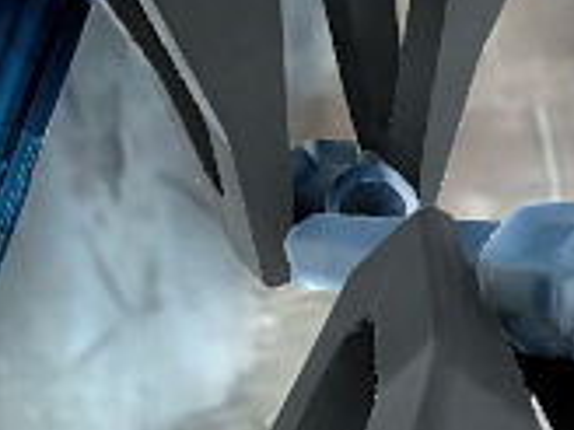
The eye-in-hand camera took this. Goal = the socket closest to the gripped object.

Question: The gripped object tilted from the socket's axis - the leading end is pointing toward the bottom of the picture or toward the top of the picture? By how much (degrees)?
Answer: 1 deg up
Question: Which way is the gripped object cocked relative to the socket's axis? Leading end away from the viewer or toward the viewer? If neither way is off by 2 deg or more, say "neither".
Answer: neither
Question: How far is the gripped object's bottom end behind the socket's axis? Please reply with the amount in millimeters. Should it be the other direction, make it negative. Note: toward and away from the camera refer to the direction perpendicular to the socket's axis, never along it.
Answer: -9.8
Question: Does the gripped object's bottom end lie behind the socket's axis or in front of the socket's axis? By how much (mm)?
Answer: 9.8 mm in front
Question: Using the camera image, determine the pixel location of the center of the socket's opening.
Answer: (372,216)
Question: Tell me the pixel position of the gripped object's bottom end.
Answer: (308,246)
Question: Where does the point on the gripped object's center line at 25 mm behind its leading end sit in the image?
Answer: (371,254)
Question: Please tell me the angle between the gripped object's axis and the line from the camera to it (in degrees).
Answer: 18
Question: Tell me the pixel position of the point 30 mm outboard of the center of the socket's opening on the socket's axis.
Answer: (459,216)
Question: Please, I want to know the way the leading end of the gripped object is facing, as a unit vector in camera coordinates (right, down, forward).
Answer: [-0.33, 0.02, 0.94]
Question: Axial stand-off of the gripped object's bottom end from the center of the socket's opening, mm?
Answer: 1.4 mm
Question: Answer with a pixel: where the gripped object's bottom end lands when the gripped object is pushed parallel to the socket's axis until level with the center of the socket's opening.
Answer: (304,246)
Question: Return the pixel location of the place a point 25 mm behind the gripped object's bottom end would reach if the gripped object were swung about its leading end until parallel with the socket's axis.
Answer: (373,251)
